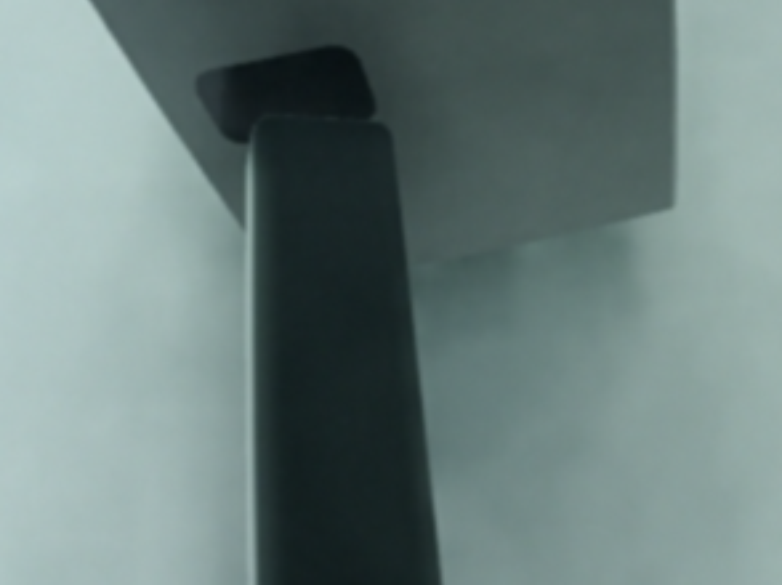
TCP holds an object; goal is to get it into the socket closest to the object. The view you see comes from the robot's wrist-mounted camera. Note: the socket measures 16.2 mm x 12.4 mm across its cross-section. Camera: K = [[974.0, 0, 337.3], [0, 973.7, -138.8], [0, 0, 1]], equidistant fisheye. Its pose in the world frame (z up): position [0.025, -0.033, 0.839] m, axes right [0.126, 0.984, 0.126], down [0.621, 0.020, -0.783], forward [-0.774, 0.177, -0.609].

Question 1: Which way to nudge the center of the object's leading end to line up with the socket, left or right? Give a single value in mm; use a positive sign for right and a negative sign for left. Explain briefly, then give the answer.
Leading end at (317, 137), socket at (286, 98)
Gap along the axis ≈ 3.4 mm
Pushed straight in, it lands at (316, 109)
Its miss has a component of 29.9 px right
Scale that way ≈ 10.37 px/mm
Offset = 29.9 / 10.37 = 2.9 mm
Final answer: -2.9
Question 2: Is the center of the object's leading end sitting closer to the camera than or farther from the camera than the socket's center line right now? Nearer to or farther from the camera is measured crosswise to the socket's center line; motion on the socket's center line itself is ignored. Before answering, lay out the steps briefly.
Leading end at (317, 137), socket at (286, 98)
Gap along the axis ≈ 3.4 mm
Pushed straight in, it lands at (316, 109)
Its miss has a component of 12.4 px farther from the camera
Scale that way ≈ 6.27 px/mm
Offset = 12.4 / 6.27 = 2.0 mm
Final answer: farther
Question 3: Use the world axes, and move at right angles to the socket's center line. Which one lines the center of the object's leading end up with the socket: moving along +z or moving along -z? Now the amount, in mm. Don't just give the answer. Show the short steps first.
Move right ≈ -2.9 mm, along [0.08, 0.99, 0.11]
Move farther from the camera ≈ -2.0 mm, along [0.01, 0.11, -0.99]
z: -2.9 × 0.11 + -2.0 × -0.99 = 1.7 mm
Final answer: 1.7 mm +z
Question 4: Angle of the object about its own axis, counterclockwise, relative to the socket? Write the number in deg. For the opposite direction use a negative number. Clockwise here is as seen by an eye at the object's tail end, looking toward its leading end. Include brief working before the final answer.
Across its leading end, its midline runs from (249, 134) to (385, 139)
Matched to the socket, that would run from (253, 150) to (384, 123)
So it's rolled about 23° clockwise
Final answer: -23
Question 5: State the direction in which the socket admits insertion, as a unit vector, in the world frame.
[-1.00, 0.08, 0.00]
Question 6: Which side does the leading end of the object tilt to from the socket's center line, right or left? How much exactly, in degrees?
0°
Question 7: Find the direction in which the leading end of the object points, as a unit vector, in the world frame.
[-1.00, 0.08, -0.02]
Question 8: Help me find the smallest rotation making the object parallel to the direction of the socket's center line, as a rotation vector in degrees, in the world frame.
[0, 1, 0]
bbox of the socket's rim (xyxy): [184, 40, 383, 147]
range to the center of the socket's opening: 9.4 cm
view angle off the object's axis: 53°
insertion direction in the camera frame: [-0.04, -0.62, 0.79]
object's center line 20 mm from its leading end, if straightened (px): (325, 327)
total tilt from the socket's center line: 1°
